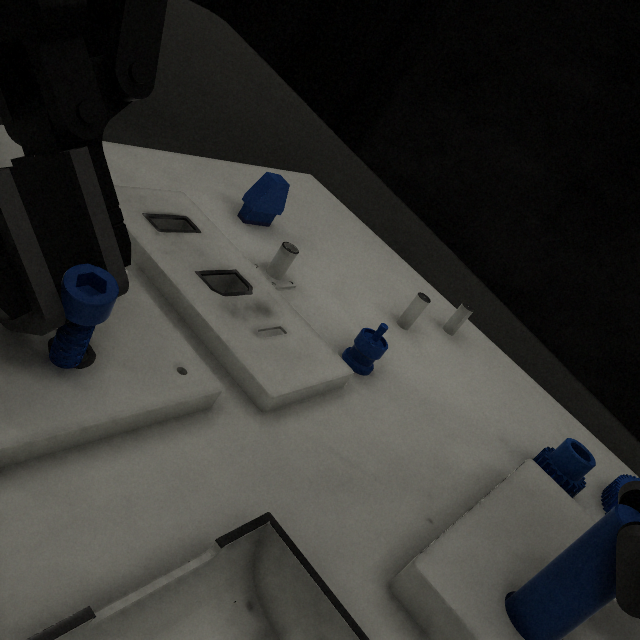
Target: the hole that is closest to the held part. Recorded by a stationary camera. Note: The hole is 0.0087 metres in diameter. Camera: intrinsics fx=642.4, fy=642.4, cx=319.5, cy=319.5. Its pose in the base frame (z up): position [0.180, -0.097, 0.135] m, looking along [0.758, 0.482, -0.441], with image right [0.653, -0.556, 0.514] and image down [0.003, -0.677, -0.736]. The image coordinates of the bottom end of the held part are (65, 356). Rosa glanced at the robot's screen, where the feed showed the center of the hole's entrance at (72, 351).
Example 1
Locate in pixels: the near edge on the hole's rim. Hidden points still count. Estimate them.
(67, 360)
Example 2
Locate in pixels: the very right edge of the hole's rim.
(88, 357)
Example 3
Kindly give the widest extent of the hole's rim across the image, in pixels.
35 px
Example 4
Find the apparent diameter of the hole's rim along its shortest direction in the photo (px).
21 px
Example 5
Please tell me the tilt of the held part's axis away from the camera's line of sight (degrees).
39°
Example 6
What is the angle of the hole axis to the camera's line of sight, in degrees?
51°
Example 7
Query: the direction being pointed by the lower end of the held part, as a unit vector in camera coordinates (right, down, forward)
[-0.47, 0.63, 0.62]
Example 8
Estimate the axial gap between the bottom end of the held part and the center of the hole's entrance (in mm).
1.2 mm
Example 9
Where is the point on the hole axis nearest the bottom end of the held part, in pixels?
(73, 347)
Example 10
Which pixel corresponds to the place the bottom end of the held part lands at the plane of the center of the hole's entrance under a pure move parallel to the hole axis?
(64, 359)
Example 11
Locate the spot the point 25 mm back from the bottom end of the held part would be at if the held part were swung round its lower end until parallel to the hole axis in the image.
(100, 283)
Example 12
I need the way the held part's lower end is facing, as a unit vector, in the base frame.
[0.16, 0.13, -0.98]
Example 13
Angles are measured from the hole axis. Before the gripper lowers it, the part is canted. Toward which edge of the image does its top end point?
Left
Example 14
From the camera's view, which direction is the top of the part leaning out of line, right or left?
Left
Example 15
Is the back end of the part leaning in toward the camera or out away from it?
toward
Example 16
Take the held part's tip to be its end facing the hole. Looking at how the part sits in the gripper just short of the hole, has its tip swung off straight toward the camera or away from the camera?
Its tip has swung 12° away from the camera.
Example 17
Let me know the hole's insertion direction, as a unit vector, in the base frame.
[0.00, 0.00, -1.00]
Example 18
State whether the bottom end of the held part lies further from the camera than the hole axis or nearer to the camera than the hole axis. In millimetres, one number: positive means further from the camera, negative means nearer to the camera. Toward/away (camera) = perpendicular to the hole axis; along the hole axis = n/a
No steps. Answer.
-4.6
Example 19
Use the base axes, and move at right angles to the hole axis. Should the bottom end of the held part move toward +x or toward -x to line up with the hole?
+x
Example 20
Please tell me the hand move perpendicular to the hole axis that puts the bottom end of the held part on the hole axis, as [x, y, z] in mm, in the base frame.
[3.5, 3.1, 0.0]
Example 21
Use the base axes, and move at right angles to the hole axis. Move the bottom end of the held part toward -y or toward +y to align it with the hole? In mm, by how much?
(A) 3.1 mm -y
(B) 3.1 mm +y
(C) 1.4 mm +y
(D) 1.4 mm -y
B
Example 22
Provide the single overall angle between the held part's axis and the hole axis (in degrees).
12°
